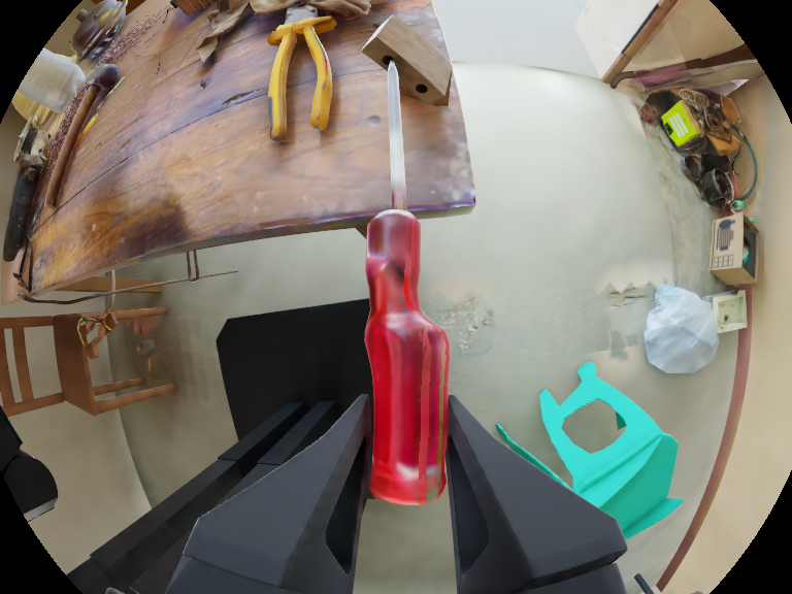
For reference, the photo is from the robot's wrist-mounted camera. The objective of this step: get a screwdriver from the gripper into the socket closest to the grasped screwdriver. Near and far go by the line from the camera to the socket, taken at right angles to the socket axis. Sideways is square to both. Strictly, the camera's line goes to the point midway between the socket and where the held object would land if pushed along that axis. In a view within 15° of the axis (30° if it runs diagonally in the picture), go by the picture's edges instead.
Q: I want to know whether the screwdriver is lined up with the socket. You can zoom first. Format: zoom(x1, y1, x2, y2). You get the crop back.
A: zoom(340, 20, 450, 130)
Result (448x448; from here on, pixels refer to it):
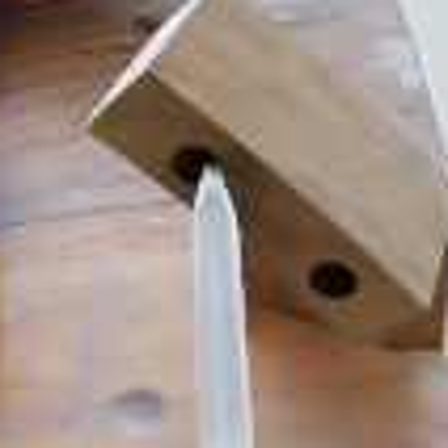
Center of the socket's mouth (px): (195, 165)
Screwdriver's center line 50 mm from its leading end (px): (216, 429)
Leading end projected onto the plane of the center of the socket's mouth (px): (214, 164)

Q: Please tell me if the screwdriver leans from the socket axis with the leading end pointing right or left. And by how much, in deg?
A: Left, 16°

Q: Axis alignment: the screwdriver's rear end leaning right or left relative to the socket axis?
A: Right

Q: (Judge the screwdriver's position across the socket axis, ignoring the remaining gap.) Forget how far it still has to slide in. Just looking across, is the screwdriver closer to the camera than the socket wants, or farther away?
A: closer

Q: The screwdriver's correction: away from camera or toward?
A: Away from the camera.
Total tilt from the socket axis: 16°
